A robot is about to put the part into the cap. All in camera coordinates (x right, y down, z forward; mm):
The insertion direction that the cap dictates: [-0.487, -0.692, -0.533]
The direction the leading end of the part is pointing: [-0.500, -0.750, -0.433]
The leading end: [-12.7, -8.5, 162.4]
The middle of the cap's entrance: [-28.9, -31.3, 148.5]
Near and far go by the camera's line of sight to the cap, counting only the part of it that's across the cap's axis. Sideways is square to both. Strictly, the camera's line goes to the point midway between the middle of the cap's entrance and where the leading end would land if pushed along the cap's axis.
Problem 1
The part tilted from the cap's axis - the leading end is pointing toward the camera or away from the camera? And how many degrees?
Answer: Away, 6 degrees

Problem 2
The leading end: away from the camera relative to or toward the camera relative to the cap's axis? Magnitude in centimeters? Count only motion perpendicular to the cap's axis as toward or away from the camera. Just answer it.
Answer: Toward, 0.3 cm

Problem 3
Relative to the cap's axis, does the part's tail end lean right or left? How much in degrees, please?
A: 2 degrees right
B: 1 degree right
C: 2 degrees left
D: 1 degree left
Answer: C
